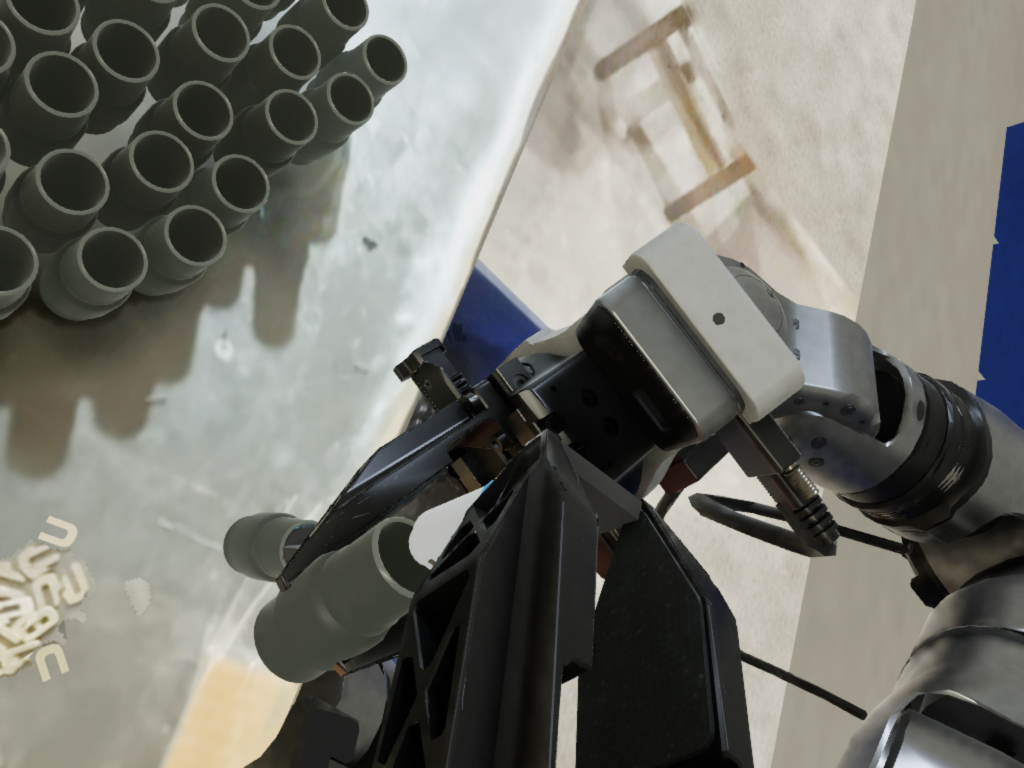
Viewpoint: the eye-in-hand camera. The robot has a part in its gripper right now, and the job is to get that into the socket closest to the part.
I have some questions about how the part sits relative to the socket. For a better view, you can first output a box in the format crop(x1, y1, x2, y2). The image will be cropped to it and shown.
crop(350, 480, 480, 610)
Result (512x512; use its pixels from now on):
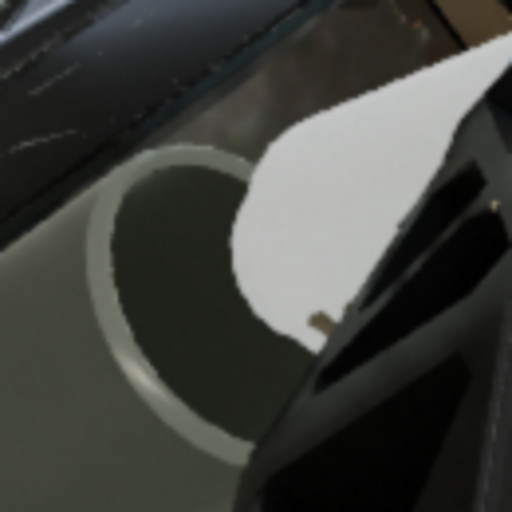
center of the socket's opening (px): (239, 297)
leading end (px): (303, 255)
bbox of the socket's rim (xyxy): [112, 158, 360, 443]
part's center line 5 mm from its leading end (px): (350, 237)
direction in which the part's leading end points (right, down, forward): [-0.62, 0.34, 0.71]
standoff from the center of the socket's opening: 4.4 mm
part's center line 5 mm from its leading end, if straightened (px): (357, 216)
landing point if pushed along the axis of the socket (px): (257, 288)

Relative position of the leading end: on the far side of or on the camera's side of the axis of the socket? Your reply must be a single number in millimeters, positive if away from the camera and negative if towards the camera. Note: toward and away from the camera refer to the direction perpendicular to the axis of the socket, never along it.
1.7

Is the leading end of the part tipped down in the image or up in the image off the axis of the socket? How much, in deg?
9.0° up

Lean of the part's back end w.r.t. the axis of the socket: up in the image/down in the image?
down

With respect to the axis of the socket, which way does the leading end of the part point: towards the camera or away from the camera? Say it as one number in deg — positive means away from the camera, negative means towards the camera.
15.8

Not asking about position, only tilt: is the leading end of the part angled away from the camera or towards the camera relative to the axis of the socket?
away
